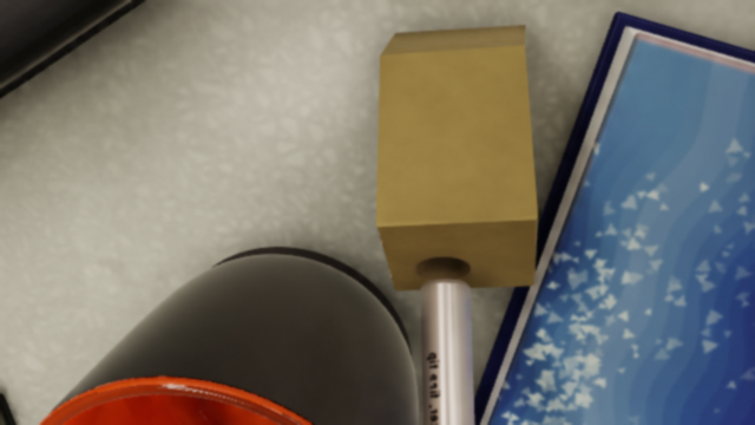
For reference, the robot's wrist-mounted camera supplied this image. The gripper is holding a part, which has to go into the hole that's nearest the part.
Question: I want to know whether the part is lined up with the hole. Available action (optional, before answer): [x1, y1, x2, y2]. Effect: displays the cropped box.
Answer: [310, 195, 540, 425]
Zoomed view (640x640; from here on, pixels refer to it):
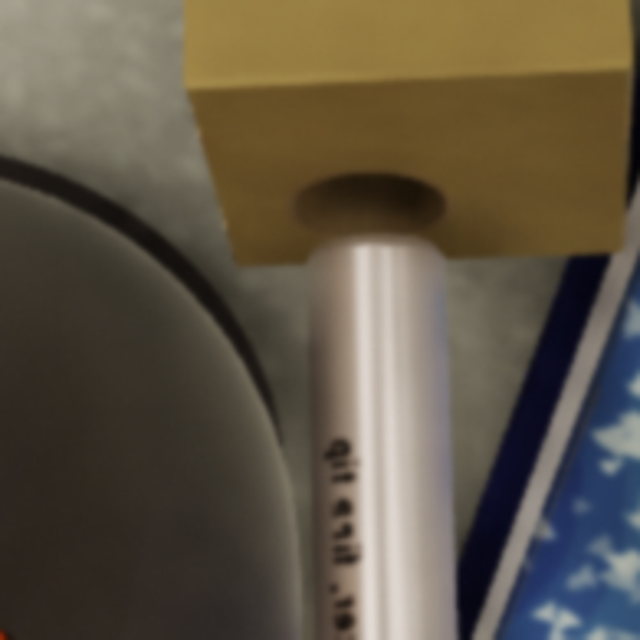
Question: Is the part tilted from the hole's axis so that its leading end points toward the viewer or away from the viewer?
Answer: toward
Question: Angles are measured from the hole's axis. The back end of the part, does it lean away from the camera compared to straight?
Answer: Yes
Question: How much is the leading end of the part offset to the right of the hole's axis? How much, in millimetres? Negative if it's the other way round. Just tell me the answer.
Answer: +0.4
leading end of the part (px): (375, 247)
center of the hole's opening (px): (369, 206)
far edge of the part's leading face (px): (375, 264)
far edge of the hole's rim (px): (370, 239)
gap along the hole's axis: 3.4 mm
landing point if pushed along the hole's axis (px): (374, 208)
